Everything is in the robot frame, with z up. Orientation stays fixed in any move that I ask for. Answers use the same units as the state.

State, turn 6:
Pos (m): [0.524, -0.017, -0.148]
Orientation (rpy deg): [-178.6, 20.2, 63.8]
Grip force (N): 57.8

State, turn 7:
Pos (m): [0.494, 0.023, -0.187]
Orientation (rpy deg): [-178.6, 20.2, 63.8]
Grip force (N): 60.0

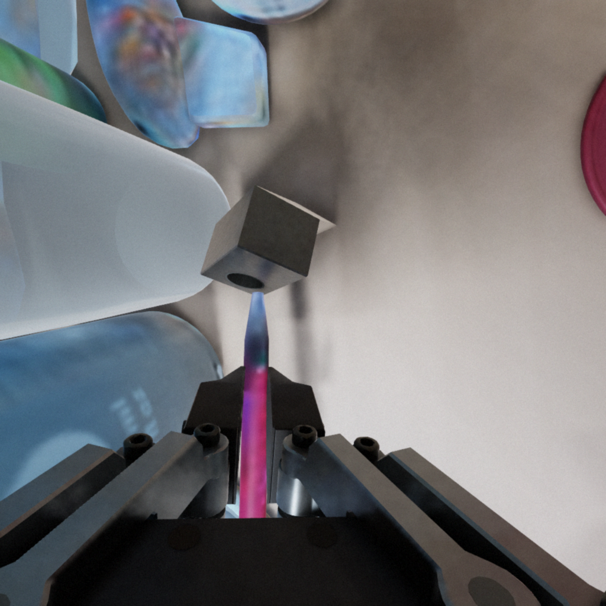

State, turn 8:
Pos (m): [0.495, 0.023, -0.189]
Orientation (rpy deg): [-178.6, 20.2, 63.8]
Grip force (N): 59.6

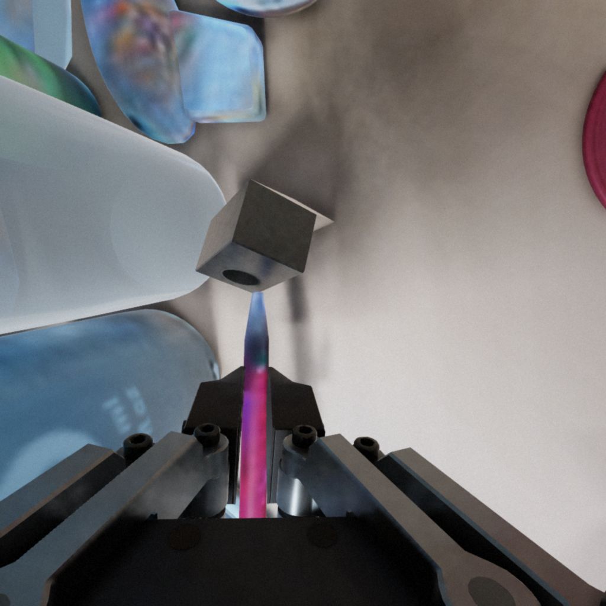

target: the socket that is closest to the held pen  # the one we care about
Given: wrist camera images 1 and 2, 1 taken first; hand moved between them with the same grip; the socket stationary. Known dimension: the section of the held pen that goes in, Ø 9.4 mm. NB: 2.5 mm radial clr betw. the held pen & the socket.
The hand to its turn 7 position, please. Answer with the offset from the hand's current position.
[-0.001, 0.000, 0.002]

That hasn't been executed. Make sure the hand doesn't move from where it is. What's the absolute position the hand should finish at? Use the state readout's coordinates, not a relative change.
[0.495, 0.023, -0.189]
